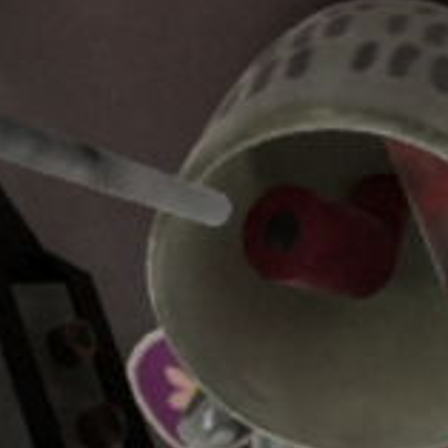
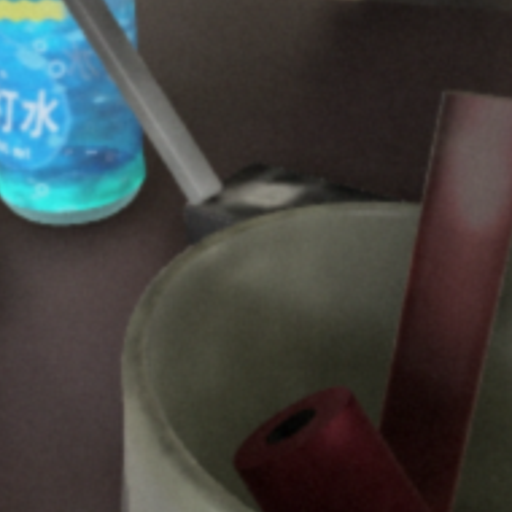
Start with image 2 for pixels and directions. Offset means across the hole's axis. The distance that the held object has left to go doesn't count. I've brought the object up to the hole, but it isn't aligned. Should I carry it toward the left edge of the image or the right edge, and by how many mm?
The left edge, 9 mm
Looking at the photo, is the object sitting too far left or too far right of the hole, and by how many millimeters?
Too far right, 9 mm
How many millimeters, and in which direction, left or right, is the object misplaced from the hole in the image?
9 mm, right
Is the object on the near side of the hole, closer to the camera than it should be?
No
